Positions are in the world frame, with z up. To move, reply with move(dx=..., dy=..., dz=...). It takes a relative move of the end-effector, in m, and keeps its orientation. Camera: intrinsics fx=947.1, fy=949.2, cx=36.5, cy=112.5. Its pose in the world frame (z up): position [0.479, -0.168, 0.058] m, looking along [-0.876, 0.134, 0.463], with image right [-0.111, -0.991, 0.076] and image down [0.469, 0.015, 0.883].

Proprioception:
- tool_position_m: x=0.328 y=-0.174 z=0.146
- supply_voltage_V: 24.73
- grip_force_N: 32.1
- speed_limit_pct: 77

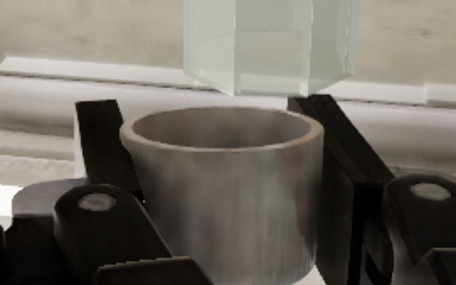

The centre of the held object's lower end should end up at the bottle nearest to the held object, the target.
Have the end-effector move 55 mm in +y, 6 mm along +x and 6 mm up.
move(dx=0.006, dy=0.055, dz=0.006)

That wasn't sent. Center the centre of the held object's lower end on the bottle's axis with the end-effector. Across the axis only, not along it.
move(dx=-0.001, dy=-0.007, dz=0.000)
